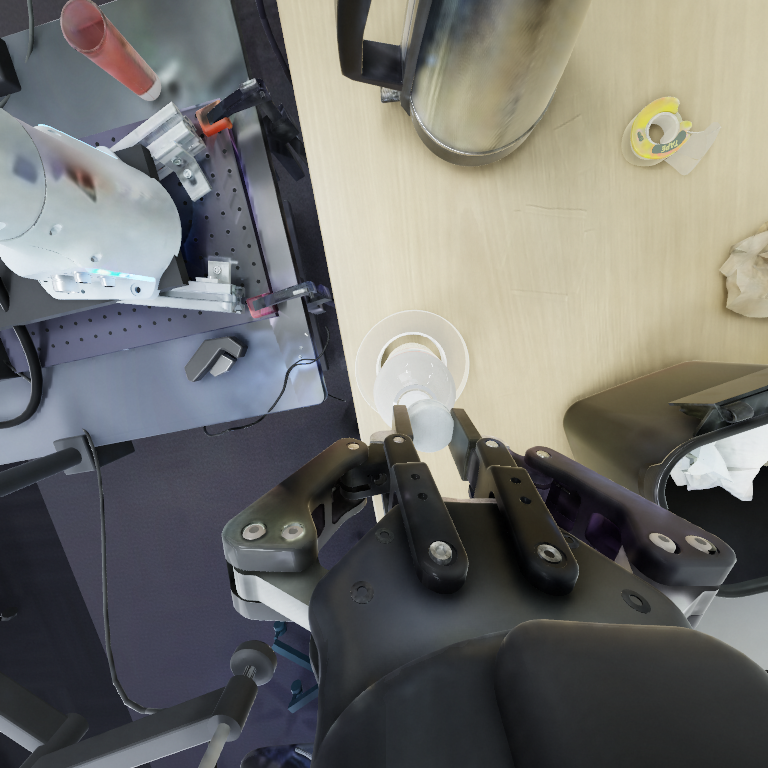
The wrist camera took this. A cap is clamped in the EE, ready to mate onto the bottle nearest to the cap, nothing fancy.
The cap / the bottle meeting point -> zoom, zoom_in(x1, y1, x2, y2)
zoom_in(390, 350, 500, 460)
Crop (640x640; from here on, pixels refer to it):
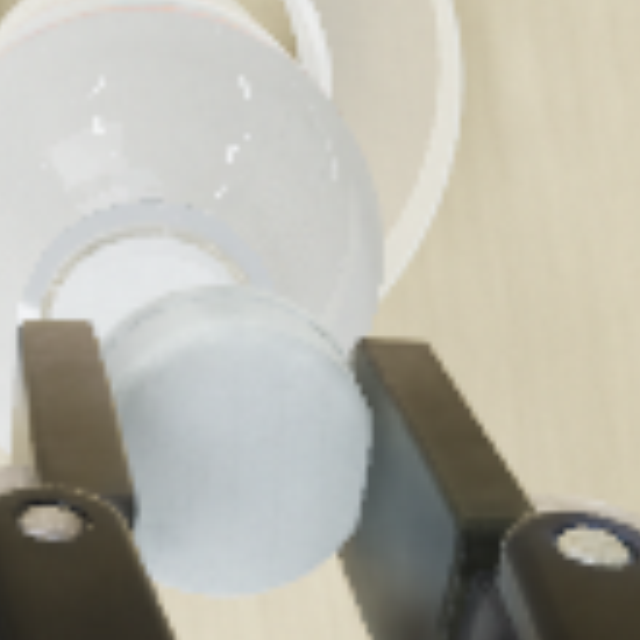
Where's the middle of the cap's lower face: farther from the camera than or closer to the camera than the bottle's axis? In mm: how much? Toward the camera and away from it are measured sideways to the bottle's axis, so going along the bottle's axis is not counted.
Farther, 3.3 mm
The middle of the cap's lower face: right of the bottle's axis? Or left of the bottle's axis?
Right
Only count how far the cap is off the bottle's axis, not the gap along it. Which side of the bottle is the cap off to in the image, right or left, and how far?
Right, 5.2 mm
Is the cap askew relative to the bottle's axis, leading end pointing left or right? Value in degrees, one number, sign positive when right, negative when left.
-4
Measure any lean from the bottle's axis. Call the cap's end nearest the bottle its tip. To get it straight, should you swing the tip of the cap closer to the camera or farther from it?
farther
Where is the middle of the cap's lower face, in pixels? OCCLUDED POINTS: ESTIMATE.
(214, 420)
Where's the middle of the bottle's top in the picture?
(151, 359)
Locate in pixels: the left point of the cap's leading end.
(71, 443)
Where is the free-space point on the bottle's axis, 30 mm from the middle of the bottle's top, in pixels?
(161, 453)
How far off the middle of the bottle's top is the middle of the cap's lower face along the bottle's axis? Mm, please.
12.9 mm
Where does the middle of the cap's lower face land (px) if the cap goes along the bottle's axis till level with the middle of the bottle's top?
(206, 381)
